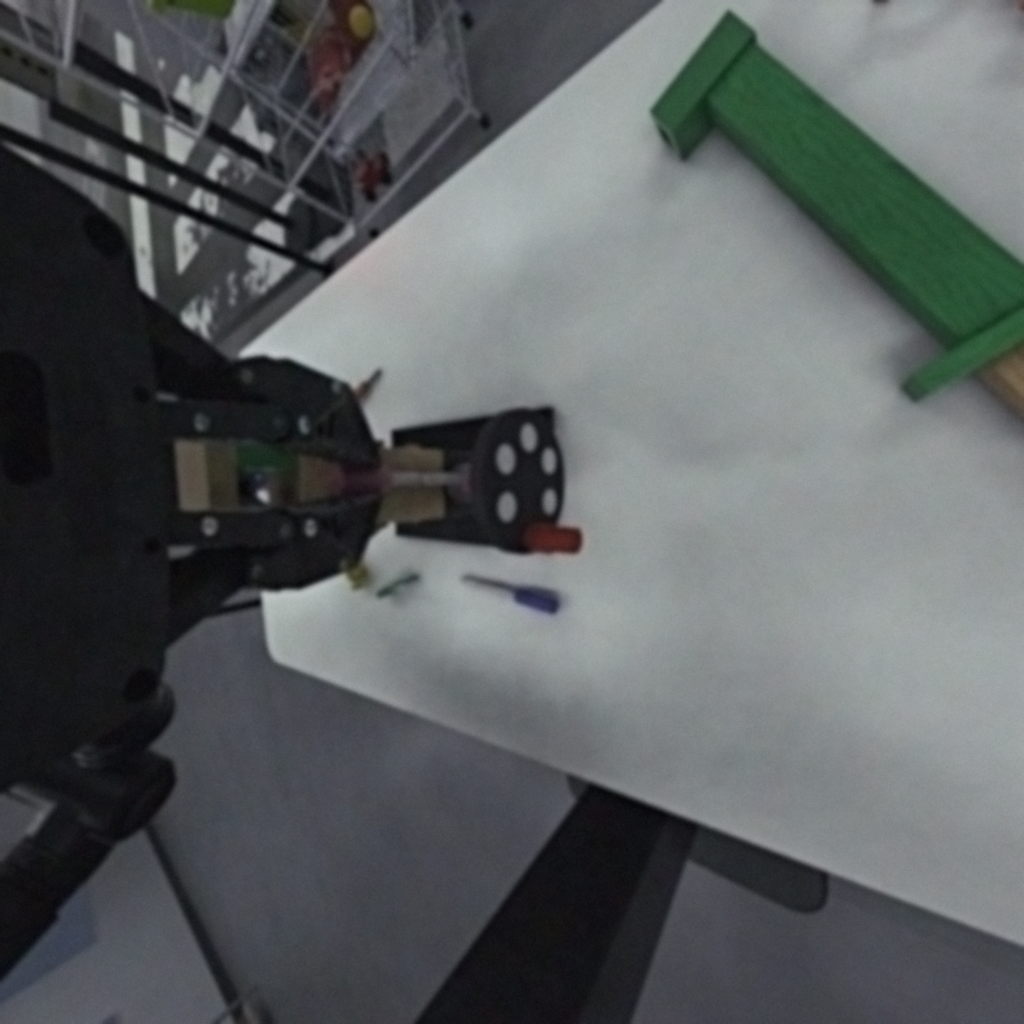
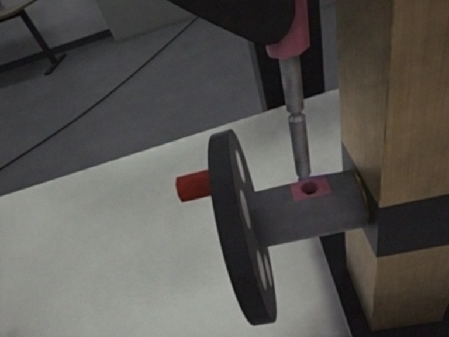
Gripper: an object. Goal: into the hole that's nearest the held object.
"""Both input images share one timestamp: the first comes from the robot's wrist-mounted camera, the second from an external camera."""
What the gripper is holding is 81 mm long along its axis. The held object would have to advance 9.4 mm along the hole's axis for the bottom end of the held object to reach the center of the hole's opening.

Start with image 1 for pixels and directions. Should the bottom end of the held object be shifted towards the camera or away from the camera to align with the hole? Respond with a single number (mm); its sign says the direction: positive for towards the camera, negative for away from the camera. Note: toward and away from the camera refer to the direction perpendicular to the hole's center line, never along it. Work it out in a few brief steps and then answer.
Image 1: leading end at (462, 478), hole at (470, 483)
Image 2: leading end at (304, 178), hole at (309, 187)
Let g be the gap along the axis, d the offset away from image 1's camera, and s the offset downward in image 1
s ≈ -2.9 mm
In image 1 it looks 4.9 mm out along the axis: 0.68 g + 0.73 d + 0.01 s = 4.9
In image 2 it looks -1.6 mm across the axis (right is positive): 0.99 d - 0.14 s = -1.6
Solving: g = 9.4 mm, d = -2.0 mm
Answer: -2.0

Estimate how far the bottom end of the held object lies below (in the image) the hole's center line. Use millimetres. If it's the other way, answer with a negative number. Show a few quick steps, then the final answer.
Leading end at (462, 478), hole at (470, 483)
Gap along the axis ≈ 9.4 mm
Pushed straight in, it lands at (473, 478)
Its miss has a component of 4.6 px up in the image
Scale that way ≈ 1.56 px/mm
Offset = 4.6 / 1.56 = 2.9 mm
Answer: -2.9

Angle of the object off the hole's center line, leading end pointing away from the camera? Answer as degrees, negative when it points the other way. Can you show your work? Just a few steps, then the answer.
If it were straight, the object would be seen about 44° from end-on
It's seen about 45° from end-on
Its rear end leans 45 - 44 = 1° away from the camera, so its leading end points towards the camera
Answer: -1
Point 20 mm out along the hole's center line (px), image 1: (448, 484)
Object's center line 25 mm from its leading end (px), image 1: (431, 478)
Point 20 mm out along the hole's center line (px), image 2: (304, 153)
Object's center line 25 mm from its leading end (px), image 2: (298, 129)
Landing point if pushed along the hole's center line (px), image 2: (306, 193)
